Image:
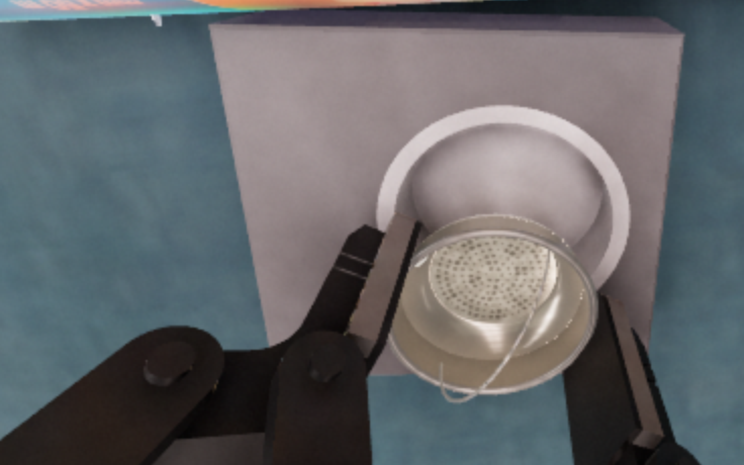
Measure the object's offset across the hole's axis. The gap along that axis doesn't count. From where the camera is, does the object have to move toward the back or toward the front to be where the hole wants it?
front
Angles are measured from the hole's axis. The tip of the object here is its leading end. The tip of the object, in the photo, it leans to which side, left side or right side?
left
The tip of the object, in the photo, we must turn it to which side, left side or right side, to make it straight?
right
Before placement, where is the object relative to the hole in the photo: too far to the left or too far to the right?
It's too far to the left.
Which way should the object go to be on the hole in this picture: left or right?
right
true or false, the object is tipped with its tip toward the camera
true
